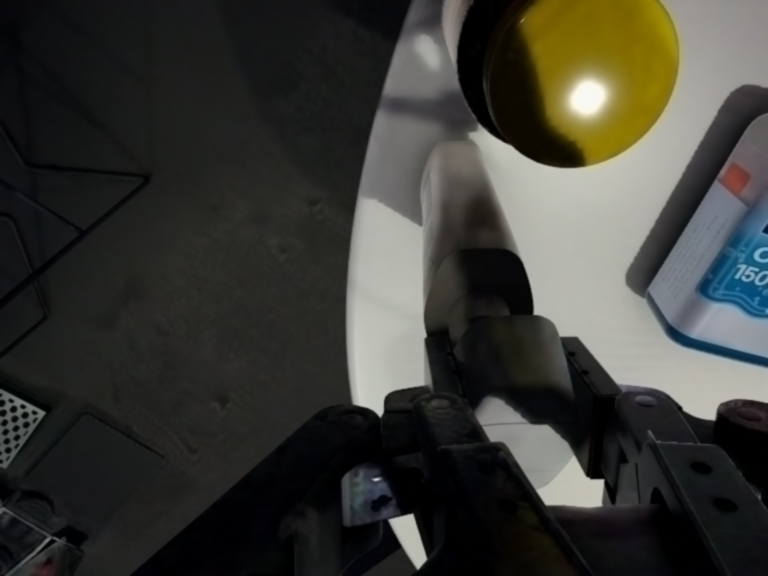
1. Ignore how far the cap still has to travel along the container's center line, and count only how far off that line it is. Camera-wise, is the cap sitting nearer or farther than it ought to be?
farther

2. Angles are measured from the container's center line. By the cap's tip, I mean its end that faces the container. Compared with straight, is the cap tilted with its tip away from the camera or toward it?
It's tilted with its tip toward the camera.

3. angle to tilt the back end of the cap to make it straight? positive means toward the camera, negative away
+11.0°

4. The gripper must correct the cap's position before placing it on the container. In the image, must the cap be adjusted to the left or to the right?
To the left
